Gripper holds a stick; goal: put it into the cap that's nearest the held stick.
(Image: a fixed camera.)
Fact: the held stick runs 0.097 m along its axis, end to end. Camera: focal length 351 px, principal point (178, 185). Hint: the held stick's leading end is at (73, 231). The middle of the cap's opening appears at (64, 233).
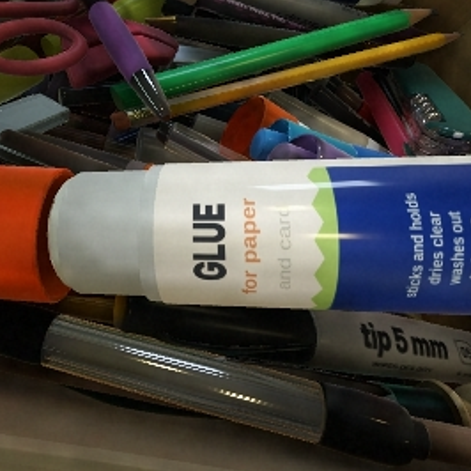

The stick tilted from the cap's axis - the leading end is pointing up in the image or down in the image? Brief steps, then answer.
Leading end at (73, 231)
50 mm back along its center line: (332, 225)
If it were straight, that would be at (323, 240)
The difference has a component of 14.1 px up in the image
At about 5.4 px/mm, that's 14.1 / 5.4 = 2.6 mm
Its rear end leans asin(2.6 / 50) = 3° that way, so its leading end points down in the image
Final answer: Down
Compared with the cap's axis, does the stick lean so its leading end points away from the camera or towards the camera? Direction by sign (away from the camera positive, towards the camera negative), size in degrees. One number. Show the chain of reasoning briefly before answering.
Leading end at (73, 231)
50 mm back along its center line: (332, 225)
If it were straight, that would be at (323, 240)
The difference has a component of 11.7 px towards the camera
At about 1.87 px/mm, that's 11.7 / 1.87 = 6.3 mm
Its rear end leans asin(6.3 / 50) = 7° that way, so its leading end points away from the camera
Final answer: 7
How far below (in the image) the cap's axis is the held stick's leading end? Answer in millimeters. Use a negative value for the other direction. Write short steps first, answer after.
Leading end at (73, 231), cap at (64, 233)
Gap along the axis ≈ 2.4 mm
Pushed straight in, it lands at (62, 231)
Its miss has a component of 2.7 px up in the image
Scale that way ≈ 4.86 px/mm
Offset = 2.7 / 4.86 = 0.6 mm
Final answer: -0.6
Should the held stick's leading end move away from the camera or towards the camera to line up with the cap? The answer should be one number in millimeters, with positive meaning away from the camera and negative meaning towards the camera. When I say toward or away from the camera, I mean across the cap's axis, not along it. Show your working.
Leading end at (73, 231), cap at (64, 233)
Gap along the axis ≈ 2.4 mm
Pushed straight in, it lands at (62, 231)
Its miss has a component of 2.7 px towards the camera
Scale that way ≈ 1.89 px/mm
Offset = 2.7 / 1.89 = 1.4 mm
Final answer: 1.4
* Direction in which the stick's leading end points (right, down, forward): [-0.98, 0.04, 0.19]
